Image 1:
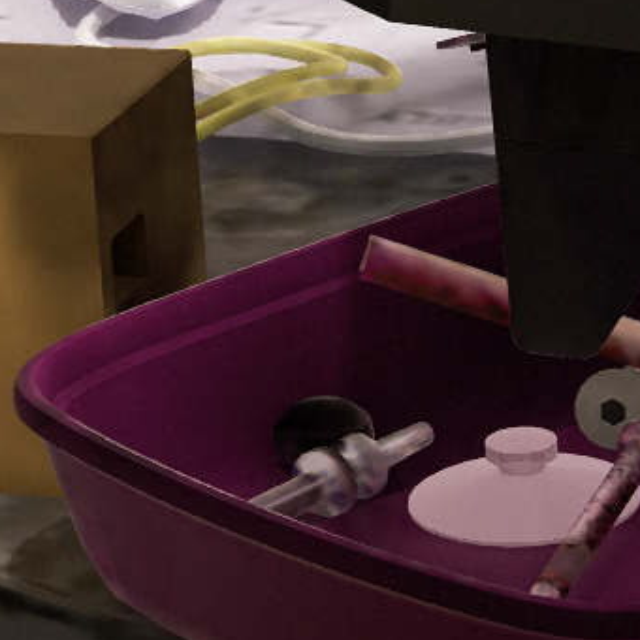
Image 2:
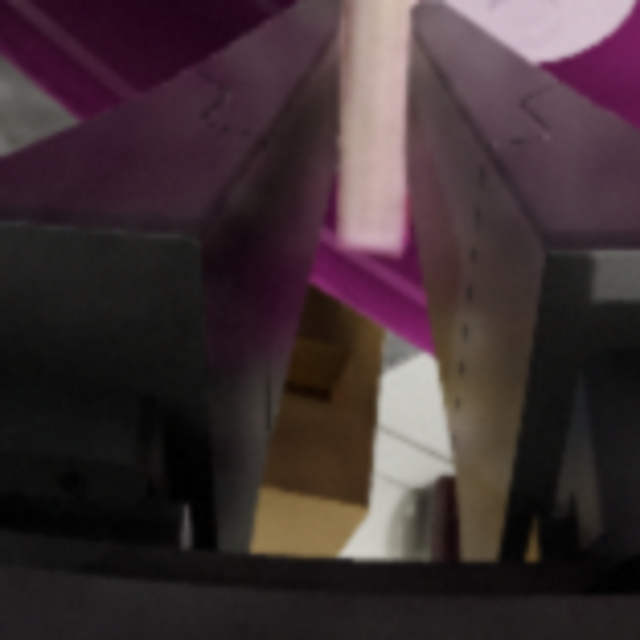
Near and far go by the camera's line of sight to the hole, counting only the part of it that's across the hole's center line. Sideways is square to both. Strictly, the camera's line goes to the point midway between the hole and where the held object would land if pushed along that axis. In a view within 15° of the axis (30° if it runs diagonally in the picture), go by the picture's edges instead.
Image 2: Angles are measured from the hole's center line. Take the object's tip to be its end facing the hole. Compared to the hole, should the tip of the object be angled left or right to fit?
Left.
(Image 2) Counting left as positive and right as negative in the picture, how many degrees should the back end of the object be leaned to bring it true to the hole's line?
-20°
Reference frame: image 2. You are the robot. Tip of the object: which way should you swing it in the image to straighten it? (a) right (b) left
b
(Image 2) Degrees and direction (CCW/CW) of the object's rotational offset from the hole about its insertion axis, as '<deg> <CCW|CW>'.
14 CW
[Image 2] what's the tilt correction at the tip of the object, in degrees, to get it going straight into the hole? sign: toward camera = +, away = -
-17°
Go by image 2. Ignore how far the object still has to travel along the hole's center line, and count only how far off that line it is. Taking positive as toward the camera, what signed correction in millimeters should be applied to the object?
-2.1 mm
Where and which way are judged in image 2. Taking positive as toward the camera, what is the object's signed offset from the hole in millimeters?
+2.1 mm
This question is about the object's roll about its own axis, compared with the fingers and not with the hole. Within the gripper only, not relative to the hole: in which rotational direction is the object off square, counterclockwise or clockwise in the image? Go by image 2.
Clockwise
